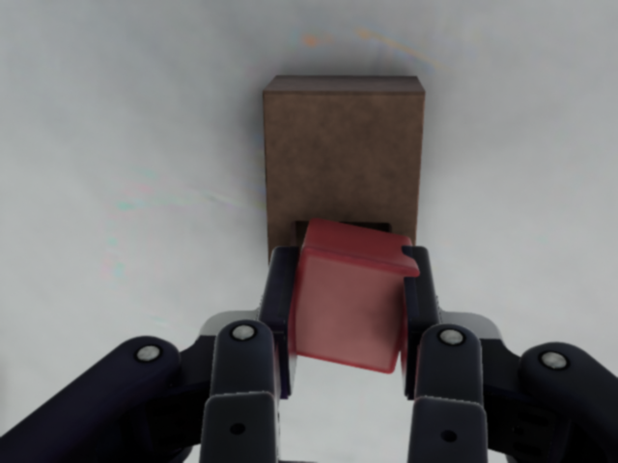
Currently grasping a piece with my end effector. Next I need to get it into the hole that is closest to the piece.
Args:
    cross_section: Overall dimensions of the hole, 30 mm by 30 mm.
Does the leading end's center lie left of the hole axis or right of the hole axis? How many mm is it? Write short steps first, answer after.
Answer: Leading end at (350, 272), hole at (340, 267)
Gap along the axis ≈ 6.9 mm
Pushed straight in, it lands at (350, 262)
Its miss has a component of 10.2 px right
Scale that way ≈ 3.32 px/mm
Offset = 10.2 / 3.32 = 3.1 mm
So: Right, 3.1 mm
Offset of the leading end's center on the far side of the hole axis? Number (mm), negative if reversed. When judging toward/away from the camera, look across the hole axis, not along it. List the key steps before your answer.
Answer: Leading end at (350, 272), hole at (340, 267)
Gap along the axis ≈ 6.9 mm
Pushed straight in, it lands at (350, 262)
Its miss has a component of 5.7 px toward the camera
Scale that way ≈ 3.0 px/mm
Offset = 5.7 / 3.0 = 1.9 mm
So: -1.9
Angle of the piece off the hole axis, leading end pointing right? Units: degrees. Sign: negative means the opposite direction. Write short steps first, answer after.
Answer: Leading end at (350, 272)
20 mm back along its center line: (349, 299)
If it were straight, that would be at (348, 306)
The difference has a component of 0.1 px right
At about 3.85 px/mm, that's 0.1 / 3.85 = 0.0 mm
Its back end leans asin(0.0 / 20) = 0° that way
So: 0
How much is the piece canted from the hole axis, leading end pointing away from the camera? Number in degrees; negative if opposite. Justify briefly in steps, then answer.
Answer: If it were straight, the piece would be seen about 26° from end-on
It's seen about 20° from end-on
Its back end leans 26 - 20 = 6° toward the camera, so its leading end points away from the camera
So: 6
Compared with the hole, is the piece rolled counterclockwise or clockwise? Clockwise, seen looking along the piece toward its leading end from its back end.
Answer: Clockwise
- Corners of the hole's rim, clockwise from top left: (290, 220), (392, 222), (387, 312), (291, 309)
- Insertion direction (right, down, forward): [0.08, -0.38, 0.92]
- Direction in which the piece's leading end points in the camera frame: [0.07, -0.28, 0.96]
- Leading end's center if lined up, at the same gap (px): (339, 277)
